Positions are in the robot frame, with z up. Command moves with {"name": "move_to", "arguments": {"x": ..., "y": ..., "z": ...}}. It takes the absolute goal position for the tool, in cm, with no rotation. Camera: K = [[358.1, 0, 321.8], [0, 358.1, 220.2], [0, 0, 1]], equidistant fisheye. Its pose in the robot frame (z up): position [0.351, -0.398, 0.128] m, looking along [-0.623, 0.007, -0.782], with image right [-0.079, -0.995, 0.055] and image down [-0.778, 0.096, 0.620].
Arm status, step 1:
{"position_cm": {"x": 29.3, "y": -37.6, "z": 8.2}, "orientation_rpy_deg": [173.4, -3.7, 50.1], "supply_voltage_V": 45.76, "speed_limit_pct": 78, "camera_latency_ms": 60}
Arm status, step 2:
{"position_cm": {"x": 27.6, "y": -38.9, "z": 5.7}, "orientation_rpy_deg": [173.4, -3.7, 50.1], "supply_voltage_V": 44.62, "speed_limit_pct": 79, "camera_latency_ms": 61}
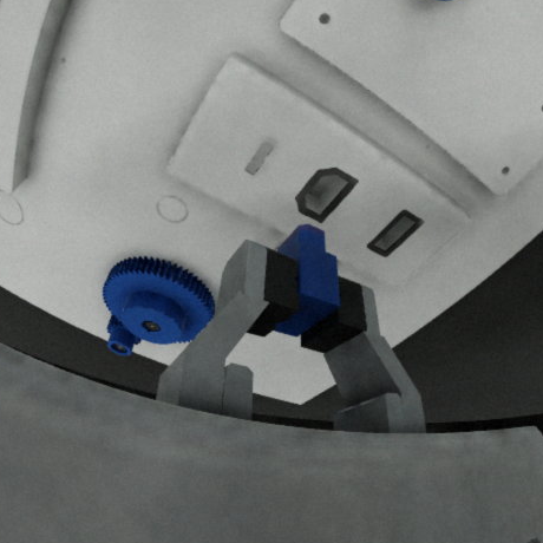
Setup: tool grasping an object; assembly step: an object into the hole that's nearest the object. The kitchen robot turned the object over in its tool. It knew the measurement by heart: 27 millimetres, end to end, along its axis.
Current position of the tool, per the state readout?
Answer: {"x": 27.6, "y": -38.9, "z": 5.7}
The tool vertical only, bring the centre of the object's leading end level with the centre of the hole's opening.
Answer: {"name": "move_to", "arguments": {"x": 27.6, "y": -38.9, "z": 3.0}}
